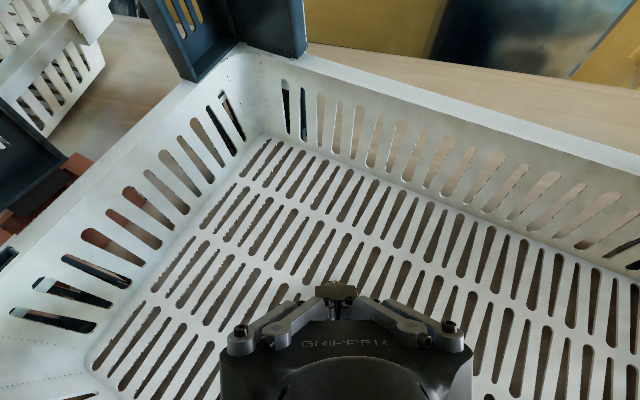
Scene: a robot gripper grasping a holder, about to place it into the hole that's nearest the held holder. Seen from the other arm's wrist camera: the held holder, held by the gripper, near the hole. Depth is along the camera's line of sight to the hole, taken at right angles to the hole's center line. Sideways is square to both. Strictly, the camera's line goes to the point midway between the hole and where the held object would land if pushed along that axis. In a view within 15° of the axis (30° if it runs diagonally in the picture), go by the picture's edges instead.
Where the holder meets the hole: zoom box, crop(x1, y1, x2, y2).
crop(0, 130, 160, 290)
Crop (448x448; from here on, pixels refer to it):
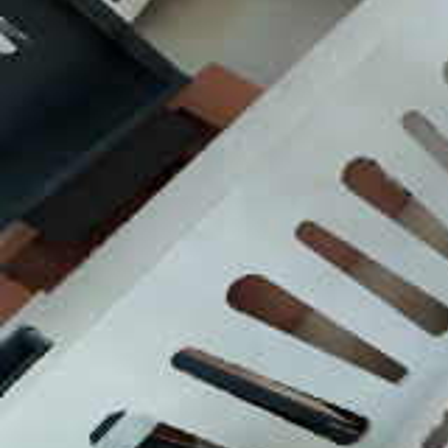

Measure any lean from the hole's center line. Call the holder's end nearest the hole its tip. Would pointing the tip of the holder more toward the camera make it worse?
No

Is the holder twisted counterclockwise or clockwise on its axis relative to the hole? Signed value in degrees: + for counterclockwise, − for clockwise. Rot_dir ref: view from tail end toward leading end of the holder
-2.0

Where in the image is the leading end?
(126, 181)

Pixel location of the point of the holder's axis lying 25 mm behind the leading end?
(48, 127)

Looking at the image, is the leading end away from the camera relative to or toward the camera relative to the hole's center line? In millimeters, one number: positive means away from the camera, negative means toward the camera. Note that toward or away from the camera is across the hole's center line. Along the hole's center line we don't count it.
-4.1

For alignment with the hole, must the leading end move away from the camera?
Yes

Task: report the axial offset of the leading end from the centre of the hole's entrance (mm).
4.1 mm

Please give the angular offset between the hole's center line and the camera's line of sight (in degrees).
50.8 degrees

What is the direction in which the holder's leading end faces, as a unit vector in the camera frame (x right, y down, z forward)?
[-0.07, 0.48, 0.87]

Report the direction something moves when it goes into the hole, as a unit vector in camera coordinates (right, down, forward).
[0.02, 0.48, 0.88]

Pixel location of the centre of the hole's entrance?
(114, 196)

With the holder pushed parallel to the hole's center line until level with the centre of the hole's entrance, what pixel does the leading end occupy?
(139, 189)

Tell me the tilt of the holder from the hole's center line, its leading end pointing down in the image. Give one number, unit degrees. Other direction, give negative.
2.5
